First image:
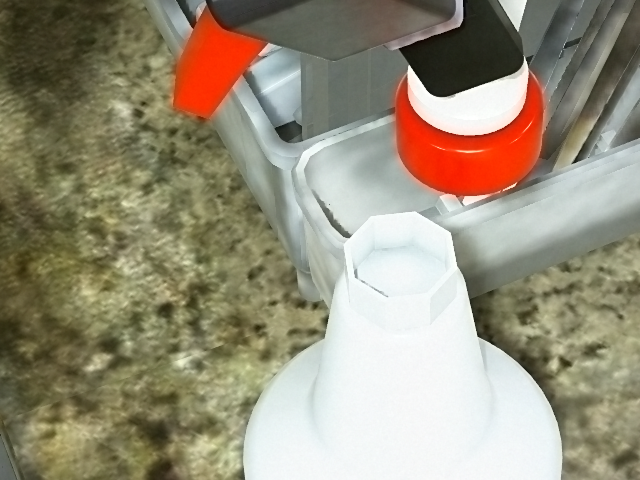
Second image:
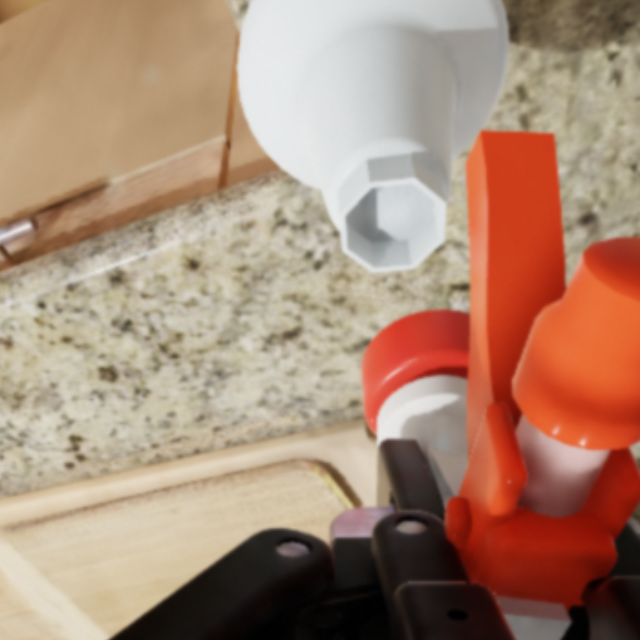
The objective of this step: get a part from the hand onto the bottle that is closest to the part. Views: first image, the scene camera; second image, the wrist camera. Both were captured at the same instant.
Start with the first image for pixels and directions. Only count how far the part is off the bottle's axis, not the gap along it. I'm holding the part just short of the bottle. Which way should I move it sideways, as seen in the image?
Left.
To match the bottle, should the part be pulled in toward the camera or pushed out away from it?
Pulled in
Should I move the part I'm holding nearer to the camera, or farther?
I should move it nearer.
